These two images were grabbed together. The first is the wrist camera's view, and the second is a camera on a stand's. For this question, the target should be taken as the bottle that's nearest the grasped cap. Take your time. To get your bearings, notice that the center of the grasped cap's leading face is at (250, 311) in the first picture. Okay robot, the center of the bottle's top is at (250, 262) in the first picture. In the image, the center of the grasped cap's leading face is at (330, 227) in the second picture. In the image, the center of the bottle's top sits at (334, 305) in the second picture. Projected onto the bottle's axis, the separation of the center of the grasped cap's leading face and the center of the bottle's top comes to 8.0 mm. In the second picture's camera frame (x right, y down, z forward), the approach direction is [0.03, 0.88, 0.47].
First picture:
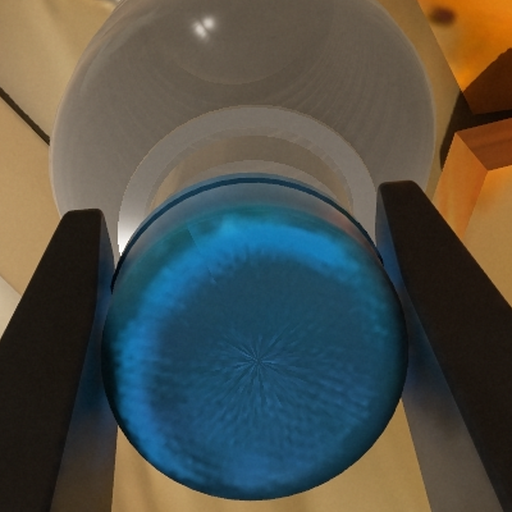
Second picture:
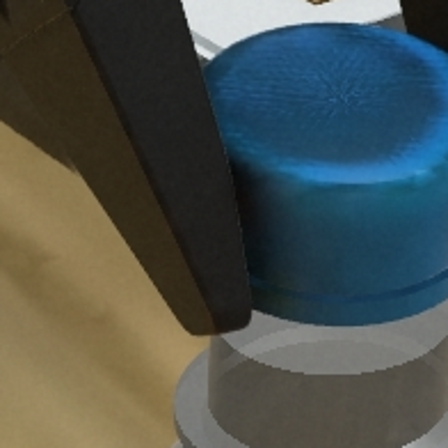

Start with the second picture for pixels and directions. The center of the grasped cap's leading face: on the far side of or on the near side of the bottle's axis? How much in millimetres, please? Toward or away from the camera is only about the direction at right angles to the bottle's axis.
far side, 2.4 mm
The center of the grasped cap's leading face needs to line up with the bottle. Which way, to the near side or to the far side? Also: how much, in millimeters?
near side, 2.4 mm
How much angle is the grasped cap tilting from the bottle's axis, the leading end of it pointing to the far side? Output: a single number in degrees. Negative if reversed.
+8
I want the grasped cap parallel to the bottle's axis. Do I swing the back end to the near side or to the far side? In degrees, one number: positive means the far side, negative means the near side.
+8
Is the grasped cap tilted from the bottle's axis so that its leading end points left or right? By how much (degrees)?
left, 4 deg
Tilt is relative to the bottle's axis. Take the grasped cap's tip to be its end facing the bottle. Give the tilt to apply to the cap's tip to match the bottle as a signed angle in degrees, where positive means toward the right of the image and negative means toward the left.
+4°
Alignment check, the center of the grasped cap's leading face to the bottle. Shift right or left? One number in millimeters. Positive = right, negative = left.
+0.4
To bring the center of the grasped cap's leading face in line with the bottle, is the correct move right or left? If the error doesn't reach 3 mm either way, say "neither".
neither
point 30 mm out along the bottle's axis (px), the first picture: (271, 392)
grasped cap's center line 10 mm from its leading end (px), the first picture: (255, 340)
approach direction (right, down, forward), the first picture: [-0.08, -0.30, 0.95]
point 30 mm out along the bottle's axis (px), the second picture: (331, 45)
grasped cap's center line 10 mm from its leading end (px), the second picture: (336, 149)
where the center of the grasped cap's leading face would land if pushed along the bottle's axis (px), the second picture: (331, 293)
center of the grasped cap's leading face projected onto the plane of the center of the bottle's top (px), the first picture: (246, 281)
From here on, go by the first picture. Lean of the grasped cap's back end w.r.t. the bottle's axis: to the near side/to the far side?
near side
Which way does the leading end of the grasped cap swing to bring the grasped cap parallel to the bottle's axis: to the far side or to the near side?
near side
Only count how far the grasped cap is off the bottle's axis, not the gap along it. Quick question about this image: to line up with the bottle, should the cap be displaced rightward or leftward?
It should be displaced rightward.
